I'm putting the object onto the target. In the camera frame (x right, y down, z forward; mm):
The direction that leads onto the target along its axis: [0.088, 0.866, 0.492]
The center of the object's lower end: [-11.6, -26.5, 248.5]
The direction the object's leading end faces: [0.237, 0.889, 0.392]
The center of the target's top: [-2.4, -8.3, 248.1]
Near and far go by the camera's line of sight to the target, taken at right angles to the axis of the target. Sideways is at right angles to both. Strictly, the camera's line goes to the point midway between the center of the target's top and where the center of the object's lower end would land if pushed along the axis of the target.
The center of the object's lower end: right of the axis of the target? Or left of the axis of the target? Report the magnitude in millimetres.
left, 7 mm
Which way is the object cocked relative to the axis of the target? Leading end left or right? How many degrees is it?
right, 8.2°
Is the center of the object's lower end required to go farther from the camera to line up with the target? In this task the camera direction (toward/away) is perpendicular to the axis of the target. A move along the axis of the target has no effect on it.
no
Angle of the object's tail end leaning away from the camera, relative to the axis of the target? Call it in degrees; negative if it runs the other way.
6.3
